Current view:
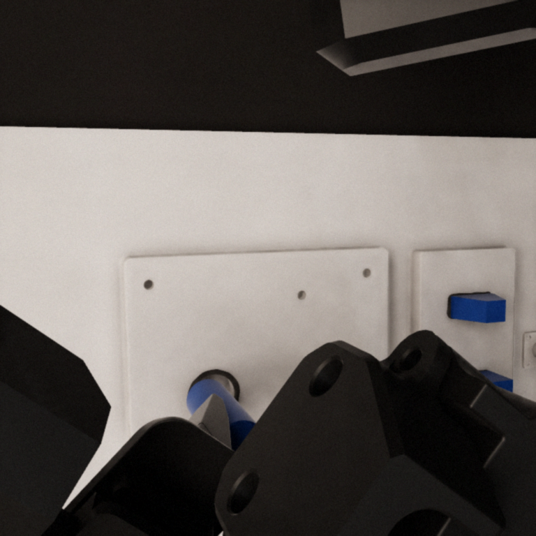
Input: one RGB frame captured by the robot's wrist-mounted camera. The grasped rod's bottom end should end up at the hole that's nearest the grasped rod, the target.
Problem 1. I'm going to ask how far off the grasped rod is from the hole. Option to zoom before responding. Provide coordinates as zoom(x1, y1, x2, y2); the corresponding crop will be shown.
zoom(140, 330, 260, 450)
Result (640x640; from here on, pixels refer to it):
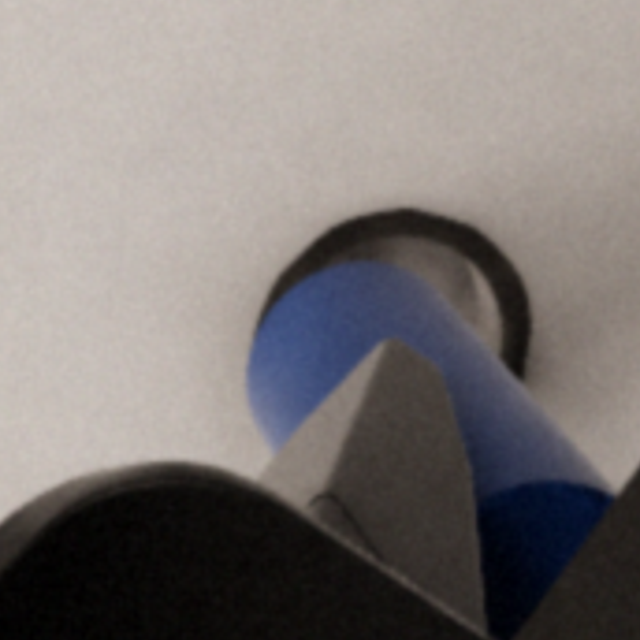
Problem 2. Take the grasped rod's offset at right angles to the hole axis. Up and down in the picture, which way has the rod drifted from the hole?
Up
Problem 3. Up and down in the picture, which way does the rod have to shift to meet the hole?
Down
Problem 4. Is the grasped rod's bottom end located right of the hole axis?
no
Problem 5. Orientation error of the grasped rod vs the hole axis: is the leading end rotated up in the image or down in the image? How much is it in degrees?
0.1° down
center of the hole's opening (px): (392,349)
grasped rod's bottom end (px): (356,369)
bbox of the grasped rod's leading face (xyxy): [244, 259, 465, 479]
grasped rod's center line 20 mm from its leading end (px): (422,459)
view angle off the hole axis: 21.4°
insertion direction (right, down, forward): [-0.31, -0.09, 0.95]
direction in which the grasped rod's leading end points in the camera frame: [-0.31, -0.09, 0.95]
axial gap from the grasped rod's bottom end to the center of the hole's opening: 7 mm
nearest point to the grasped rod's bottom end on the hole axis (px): (413,376)
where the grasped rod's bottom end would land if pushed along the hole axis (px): (336,343)
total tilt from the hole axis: 0.1°
